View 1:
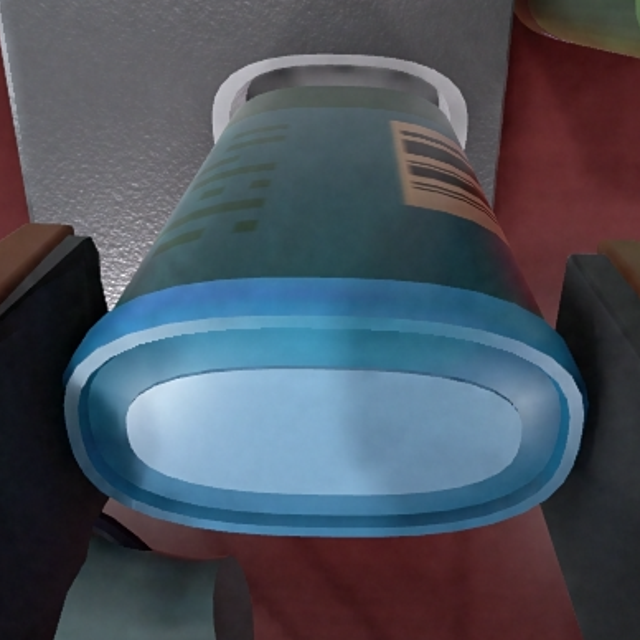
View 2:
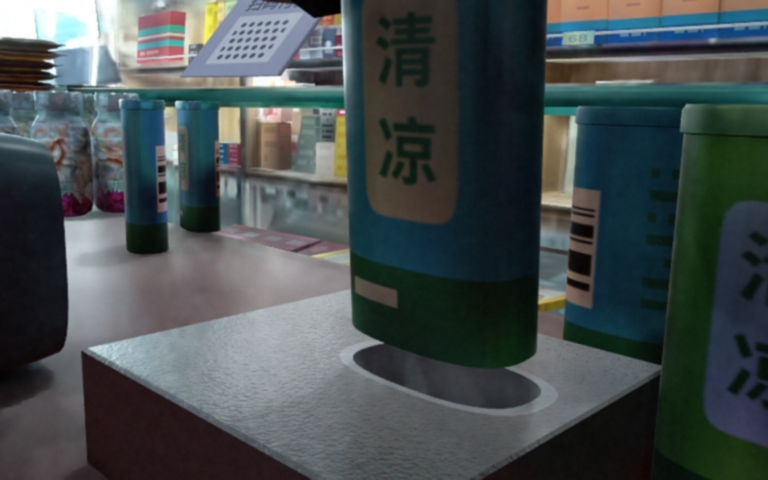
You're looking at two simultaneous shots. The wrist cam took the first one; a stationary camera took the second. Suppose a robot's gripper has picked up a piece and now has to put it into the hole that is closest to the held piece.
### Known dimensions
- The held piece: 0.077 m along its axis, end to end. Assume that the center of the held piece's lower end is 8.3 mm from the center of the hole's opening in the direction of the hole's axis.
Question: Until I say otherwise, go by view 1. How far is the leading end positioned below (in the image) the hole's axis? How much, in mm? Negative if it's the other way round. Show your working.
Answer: Leading end at (340, 147), hole at (339, 128)
Gap along the axis ≈ 8.3 mm
Pushed straight in, it lands at (341, 138)
Its miss has a component of 9.7 px down in the image
Scale that way ≈ 5.5 px/mm
Offset = 9.7 / 5.5 = 1.8 mm
So: 1.8
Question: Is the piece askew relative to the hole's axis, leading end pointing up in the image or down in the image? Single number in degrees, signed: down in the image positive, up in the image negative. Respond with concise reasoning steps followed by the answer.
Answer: Leading end at (340, 147)
50 mm back along its center line: (333, 277)
If it were straight, that would be at (327, 244)
The difference has a component of 32.7 px down in the image
At about 8.61 px/mm, that's 32.7 / 8.61 = 3.8 mm
Its tail end leans asin(3.8 / 50) = 4° that way, so its leading end points up in the image
So: -4
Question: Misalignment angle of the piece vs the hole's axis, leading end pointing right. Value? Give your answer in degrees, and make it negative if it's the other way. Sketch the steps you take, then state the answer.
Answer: Leading end at (340, 147)
50 mm back along its center line: (333, 277)
If it were straight, that would be at (327, 244)
The difference has a component of 5.1 px right
At about 9.17 px/mm, that's 5.1 / 9.17 = 0.6 mm
Its tail end leans asin(0.6 / 50) = 1° that way, so its leading end points left
So: -1
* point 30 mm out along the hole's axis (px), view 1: (333, 167)
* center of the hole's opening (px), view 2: (441, 371)
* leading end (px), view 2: (439, 333)
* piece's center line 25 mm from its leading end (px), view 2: (438, 204)
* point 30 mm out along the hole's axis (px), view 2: (447, 219)
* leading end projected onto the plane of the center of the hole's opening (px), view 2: (437, 374)
